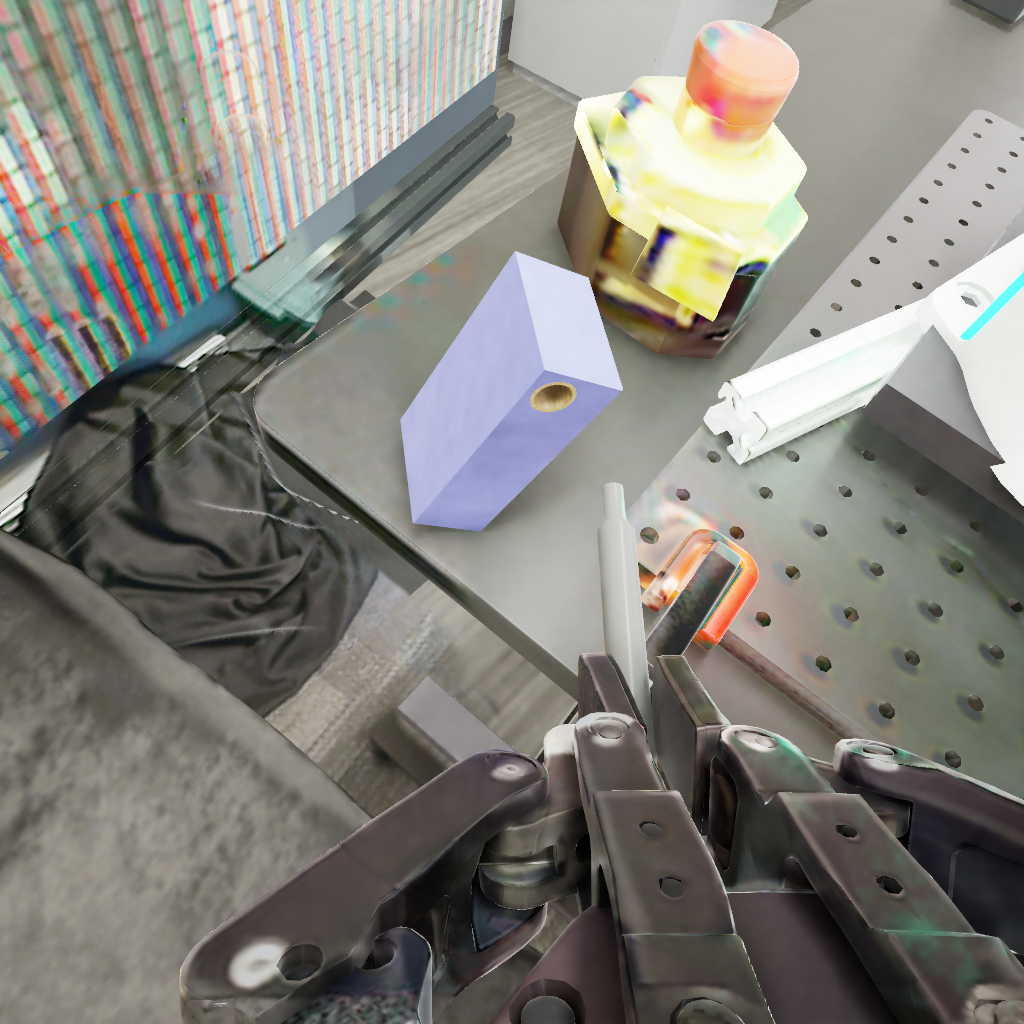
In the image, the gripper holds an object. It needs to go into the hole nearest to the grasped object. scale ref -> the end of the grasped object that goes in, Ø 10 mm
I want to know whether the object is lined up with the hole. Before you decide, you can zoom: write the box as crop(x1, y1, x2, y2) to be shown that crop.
crop(480, 350, 750, 620)
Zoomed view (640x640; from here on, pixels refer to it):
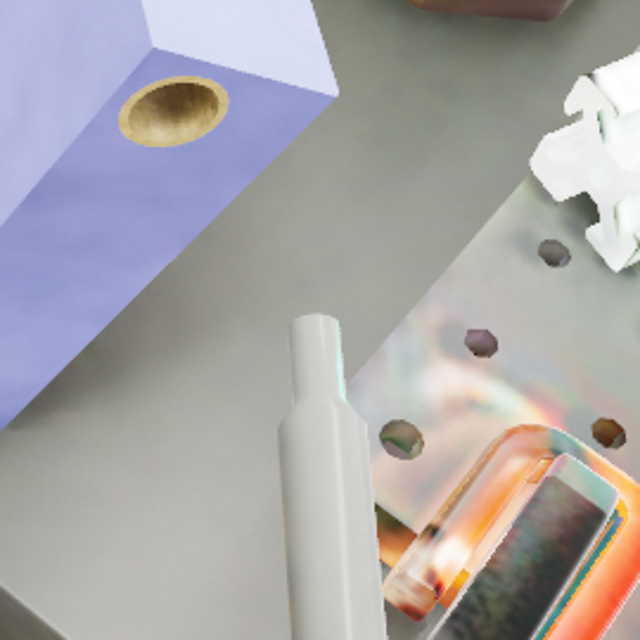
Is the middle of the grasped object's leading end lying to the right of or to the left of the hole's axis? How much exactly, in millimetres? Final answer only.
9.5 mm right
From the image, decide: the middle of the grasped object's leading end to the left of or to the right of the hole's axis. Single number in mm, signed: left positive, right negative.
-9.5
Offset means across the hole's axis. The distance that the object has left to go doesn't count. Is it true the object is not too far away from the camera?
No
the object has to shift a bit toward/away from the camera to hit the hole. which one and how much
toward, 2.9 mm
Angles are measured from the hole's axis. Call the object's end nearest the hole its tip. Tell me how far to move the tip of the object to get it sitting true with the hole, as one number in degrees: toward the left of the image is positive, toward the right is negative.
9°
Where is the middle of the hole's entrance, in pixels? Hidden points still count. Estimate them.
(173, 112)
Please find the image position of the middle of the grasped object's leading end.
(312, 326)
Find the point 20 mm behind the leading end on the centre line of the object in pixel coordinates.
(325, 485)
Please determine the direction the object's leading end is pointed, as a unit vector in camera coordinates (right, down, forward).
[-0.01, -0.89, 0.45]
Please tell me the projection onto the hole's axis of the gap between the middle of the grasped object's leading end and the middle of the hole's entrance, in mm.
32.7
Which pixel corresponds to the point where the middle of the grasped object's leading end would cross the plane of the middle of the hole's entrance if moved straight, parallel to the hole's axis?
(251, 105)
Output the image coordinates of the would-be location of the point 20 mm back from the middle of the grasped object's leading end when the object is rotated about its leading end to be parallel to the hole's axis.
(355, 480)
